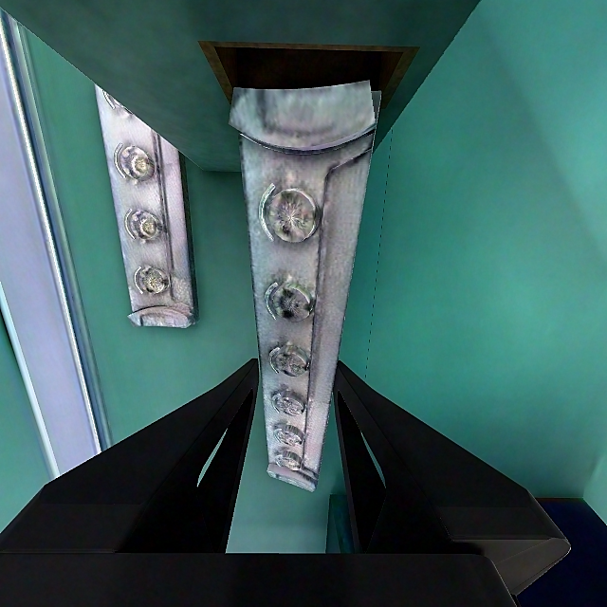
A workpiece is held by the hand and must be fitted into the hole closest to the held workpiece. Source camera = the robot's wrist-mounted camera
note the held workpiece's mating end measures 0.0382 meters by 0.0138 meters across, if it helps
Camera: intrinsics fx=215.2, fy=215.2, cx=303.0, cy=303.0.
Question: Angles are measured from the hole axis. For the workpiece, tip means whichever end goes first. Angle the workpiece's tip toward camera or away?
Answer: away

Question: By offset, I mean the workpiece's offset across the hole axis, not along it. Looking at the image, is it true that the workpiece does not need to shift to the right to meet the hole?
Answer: No

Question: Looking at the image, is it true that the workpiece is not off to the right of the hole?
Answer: Yes

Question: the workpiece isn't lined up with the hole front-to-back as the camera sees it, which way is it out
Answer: forward, toward the camera

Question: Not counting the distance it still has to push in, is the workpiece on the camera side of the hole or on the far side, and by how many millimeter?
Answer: On the camera side, 3.7 mm.
